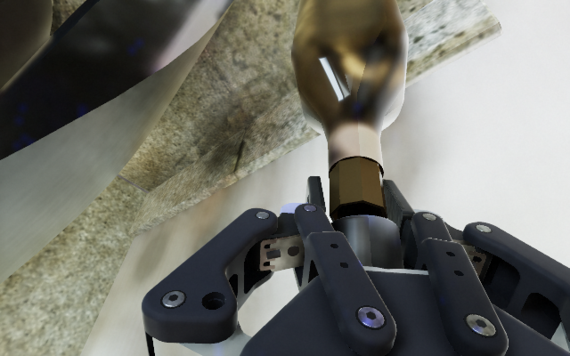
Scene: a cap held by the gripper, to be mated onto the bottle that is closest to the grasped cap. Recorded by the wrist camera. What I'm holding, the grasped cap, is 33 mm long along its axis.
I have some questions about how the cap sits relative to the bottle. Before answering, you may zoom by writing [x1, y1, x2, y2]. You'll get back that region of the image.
[310, 150, 440, 280]
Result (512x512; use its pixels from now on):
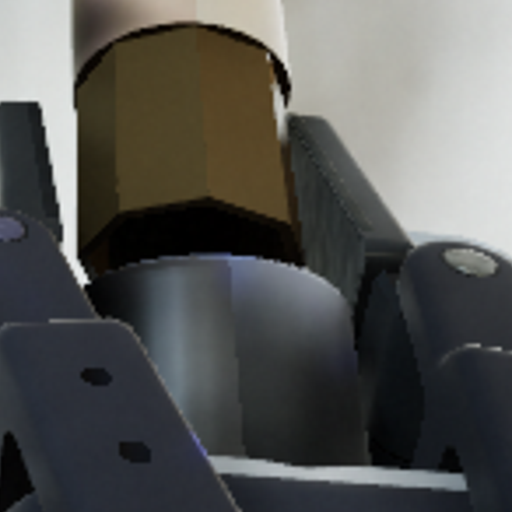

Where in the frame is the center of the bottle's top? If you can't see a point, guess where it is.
[190, 265]

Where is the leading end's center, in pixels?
[201, 309]

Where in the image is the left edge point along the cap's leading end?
[61, 313]

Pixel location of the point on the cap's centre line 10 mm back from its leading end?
[207, 397]

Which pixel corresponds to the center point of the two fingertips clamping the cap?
[147, 168]

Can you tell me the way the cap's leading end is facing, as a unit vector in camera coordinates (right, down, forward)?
[0.07, -0.85, 0.53]

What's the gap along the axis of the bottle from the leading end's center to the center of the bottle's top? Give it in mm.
5.5 mm

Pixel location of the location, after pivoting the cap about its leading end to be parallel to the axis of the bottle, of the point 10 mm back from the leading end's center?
[207, 391]

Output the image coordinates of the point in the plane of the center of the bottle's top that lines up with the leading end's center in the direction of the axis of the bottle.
[198, 267]

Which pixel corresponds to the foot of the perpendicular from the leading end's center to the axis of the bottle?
[193, 307]

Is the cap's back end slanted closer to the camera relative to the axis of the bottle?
no

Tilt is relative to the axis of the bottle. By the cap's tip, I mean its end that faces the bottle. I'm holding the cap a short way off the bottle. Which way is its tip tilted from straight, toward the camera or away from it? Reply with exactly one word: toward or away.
toward
